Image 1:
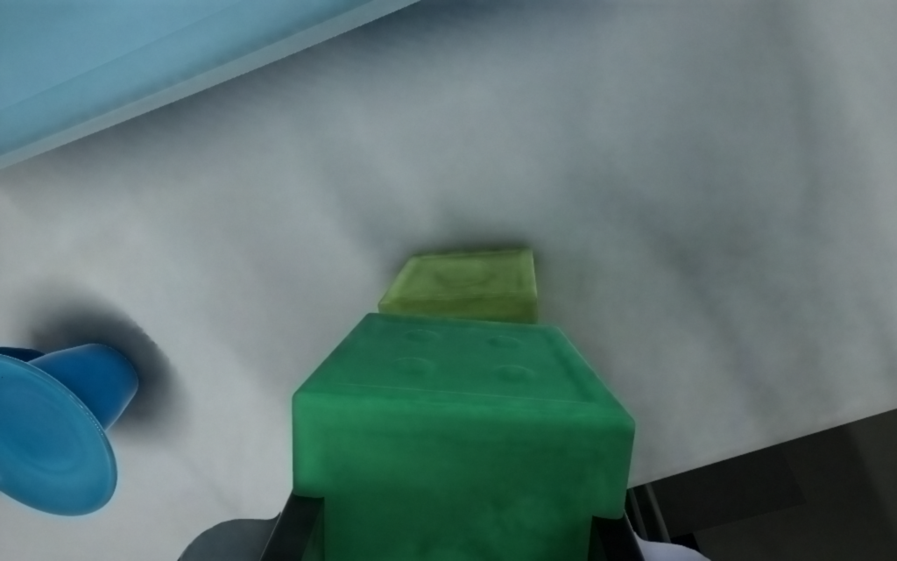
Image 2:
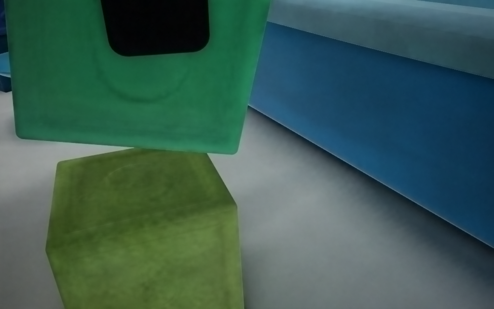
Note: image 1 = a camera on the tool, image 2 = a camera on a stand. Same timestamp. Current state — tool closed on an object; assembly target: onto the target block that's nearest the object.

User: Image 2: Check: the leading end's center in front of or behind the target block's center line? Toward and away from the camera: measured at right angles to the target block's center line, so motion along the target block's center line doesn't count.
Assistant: in front
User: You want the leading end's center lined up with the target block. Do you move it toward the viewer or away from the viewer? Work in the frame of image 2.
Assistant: away
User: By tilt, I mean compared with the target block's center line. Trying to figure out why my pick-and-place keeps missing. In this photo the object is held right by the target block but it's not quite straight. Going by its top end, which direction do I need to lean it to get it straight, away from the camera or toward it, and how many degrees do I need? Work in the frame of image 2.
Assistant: Away from the camera, 8°
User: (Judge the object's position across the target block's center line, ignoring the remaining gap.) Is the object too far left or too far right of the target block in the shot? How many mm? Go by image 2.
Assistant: Right, 5.0 mm
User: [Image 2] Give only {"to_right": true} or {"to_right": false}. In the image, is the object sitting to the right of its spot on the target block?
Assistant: {"to_right": true}
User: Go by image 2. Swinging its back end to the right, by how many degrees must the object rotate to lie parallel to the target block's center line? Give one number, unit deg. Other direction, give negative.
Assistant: -12
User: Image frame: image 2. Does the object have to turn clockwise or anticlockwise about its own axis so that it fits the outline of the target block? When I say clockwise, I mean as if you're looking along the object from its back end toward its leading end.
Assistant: anticlockwise
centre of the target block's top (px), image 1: (462, 369)
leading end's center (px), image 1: (457, 408)
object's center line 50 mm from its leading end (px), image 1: (454, 543)
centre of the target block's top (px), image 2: (137, 179)
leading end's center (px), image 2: (139, 103)
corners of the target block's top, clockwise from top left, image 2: (55, 160), (197, 134), (238, 204), (43, 249)
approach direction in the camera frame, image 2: [0.05, 0.89, 0.46]
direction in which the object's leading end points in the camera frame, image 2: [-0.19, 0.84, 0.51]
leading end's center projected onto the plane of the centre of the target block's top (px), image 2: (152, 179)
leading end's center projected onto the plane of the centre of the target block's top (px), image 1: (467, 357)
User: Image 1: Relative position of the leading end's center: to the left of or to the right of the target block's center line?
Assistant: right
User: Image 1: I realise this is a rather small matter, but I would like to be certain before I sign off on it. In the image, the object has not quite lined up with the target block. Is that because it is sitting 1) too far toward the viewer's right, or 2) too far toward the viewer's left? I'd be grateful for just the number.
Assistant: 1
